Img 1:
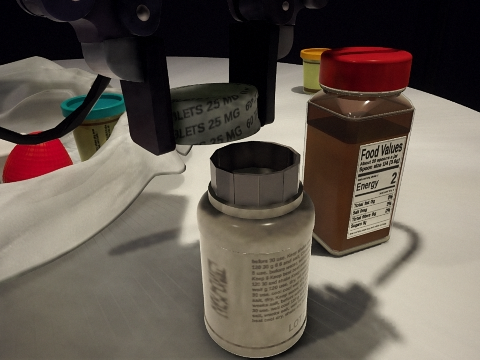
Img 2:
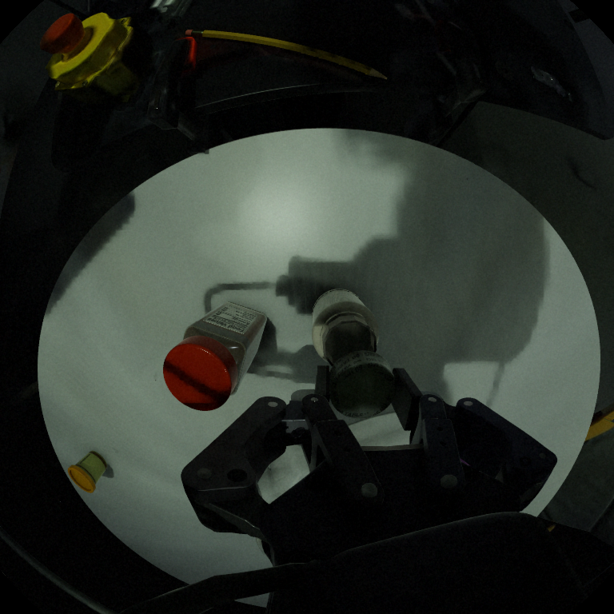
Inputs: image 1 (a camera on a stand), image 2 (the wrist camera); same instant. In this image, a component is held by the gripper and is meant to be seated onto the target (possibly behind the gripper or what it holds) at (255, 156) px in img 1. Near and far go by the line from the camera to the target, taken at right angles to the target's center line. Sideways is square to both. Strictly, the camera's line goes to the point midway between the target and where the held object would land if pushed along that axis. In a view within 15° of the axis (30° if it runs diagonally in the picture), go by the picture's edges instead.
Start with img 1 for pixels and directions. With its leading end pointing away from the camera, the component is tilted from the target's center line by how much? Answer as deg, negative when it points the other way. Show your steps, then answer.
If it were straight, the component would be seen about 71° from end-on
It's seen about 75° from end-on
Its back end leans 75 - 71 = 4° further from the camera, so its leading end points nearer to the camera
Answer: -4
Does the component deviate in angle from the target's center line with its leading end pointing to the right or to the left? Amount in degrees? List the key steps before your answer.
Leading end at [209, 129]
10 mm back along its center line: [207, 104]
If it were straight, that would be at [208, 104]
The difference has a component of 1.2 px to the left
At about 2.67 px/mm, that's 1.2 / 2.67 = 0.4 mm
Its back end leans asin(0.4 / 10) = 2° that way, so its leading end points to the right
Answer: 2° right
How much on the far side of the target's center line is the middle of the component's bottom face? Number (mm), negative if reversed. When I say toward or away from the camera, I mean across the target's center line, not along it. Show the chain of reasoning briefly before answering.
Img 1: leading end at [209, 129], target at [255, 156]
Img 2: leading end at [360, 379], target at [350, 346]
Let g be the gap along the axis, d the offset away from img 1's camera, and s the offset to the right in img 1
s ≈ -17.0 mm
In img 1 it looks 10.0 mm out along the axis: 0.92 g + 0.39 d + 0.03 s = 10.0
In img 2 it looks -0.8 mm across the axis (right is positive): -0.88 d - 0.47 s = -0.8
Solving: g = 7.2 mm, d = 10.0 mm
Answer: 10.0
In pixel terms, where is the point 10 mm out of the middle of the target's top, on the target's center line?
[255, 130]
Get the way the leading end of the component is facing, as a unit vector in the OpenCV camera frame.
[0.06, 0.92, 0.38]
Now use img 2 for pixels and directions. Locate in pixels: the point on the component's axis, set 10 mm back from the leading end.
[362, 388]
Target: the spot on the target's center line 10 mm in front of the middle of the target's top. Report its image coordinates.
[352, 352]
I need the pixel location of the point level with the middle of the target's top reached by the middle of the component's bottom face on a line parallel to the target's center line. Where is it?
[358, 374]
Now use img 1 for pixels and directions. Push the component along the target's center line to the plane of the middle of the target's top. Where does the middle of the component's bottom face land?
[210, 147]
